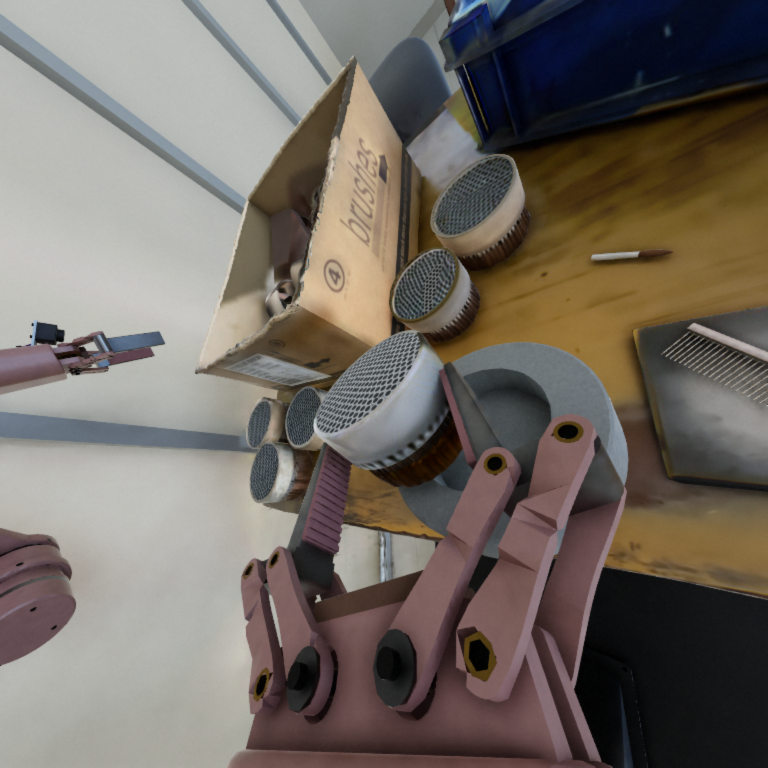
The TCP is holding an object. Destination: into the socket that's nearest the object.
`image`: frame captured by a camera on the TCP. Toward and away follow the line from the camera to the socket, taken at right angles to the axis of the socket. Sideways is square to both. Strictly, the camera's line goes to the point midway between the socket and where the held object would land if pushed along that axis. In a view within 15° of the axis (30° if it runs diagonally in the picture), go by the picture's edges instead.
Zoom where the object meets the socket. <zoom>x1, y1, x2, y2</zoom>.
<zoom>220, 260, 630, 670</zoom>
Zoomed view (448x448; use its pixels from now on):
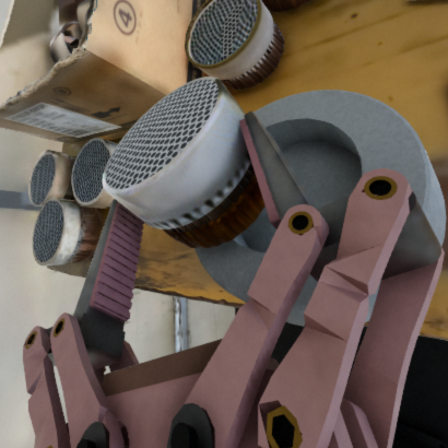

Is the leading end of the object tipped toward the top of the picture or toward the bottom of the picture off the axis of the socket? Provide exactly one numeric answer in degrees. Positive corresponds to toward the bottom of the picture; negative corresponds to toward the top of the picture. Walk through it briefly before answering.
Leading end at [218, 191]
50 mm back along its center line: [165, 137]
If it were straight, that would be at [162, 145]
The difference has a component of 8.0 px toward the top of the picture
At about 1.87 px/mm, that's 8.0 / 1.87 = 4.3 mm
Its rear end leans asin(4.3 / 50) = 5° that way, so its leading end points toward the bottom of the picture
Final answer: 5

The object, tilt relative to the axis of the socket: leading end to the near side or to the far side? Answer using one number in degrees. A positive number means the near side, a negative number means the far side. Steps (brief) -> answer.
If it were straight, the object would be seen about 48° from end-on
It's seen about 52° from end-on
Its rear end leans 52 - 48 = 4° to the far side, so its leading end points to the near side
Final answer: 4

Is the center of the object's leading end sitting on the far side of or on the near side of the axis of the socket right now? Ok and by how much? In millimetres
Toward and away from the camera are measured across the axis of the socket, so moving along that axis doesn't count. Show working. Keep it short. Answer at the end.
Leading end at [218, 191], socket at [276, 177]
Gap along the axis ≈ 4.8 mm
Pushed straight in, it lands at [223, 195]
Its miss has a component of 27.3 px to the far side
Scale that way ≈ 1.29 px/mm
Offset = 27.3 / 1.29 = 21.2 mm
Final answer: Far side, 21.2 mm

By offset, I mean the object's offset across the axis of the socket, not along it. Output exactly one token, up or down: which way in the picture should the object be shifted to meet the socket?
up
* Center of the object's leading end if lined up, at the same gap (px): [272, 173]
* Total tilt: 7°
